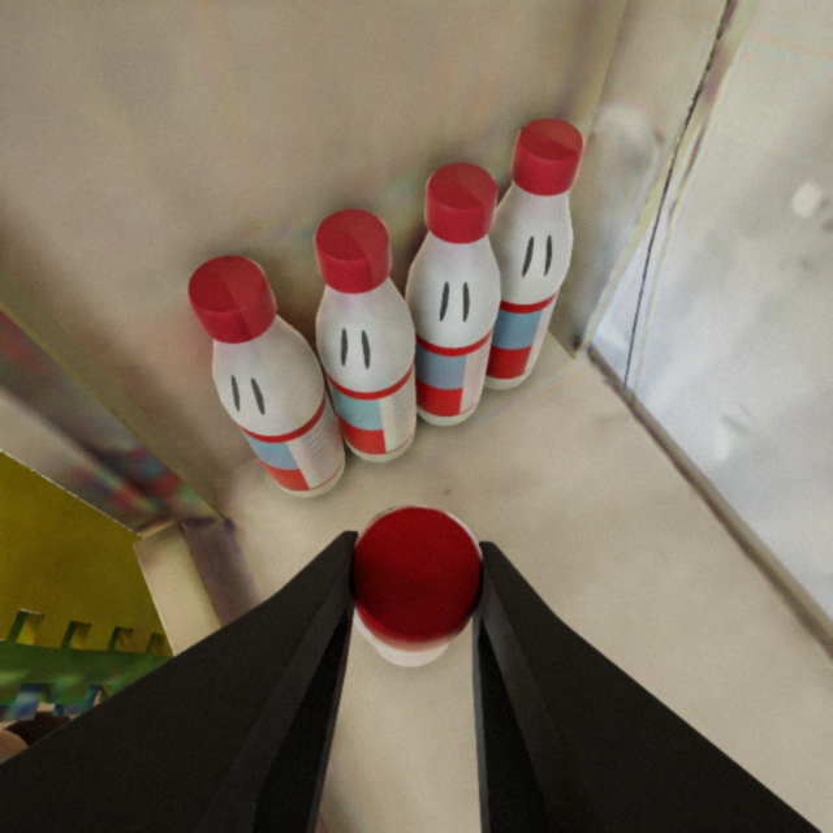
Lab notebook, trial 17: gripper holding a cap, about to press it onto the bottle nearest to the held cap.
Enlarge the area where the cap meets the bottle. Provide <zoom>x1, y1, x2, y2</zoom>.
<zoom>250, 460, 570, 780</zoom>
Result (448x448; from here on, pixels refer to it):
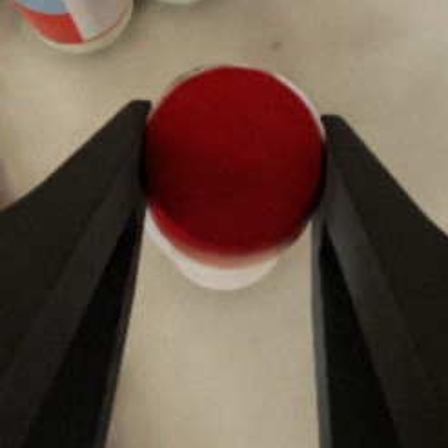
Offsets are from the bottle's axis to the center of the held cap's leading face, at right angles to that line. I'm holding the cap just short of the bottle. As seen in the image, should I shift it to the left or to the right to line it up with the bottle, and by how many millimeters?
To the left, 3.1 mm
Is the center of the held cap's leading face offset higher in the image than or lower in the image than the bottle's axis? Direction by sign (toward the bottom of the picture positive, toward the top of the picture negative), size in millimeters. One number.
12.7
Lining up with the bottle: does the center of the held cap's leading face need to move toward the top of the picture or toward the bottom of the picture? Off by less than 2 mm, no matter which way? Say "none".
Up
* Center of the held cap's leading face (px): [231, 174]
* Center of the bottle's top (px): [214, 123]
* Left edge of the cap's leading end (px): [143, 174]
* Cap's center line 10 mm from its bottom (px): [232, 159]
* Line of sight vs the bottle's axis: 14°
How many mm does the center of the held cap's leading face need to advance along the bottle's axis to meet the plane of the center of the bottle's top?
Can't tell exactly when looking along the axis: about 10 to 25 mm. A look from the side would settle it.
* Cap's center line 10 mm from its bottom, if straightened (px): [231, 160]
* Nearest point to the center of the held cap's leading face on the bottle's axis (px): [210, 87]
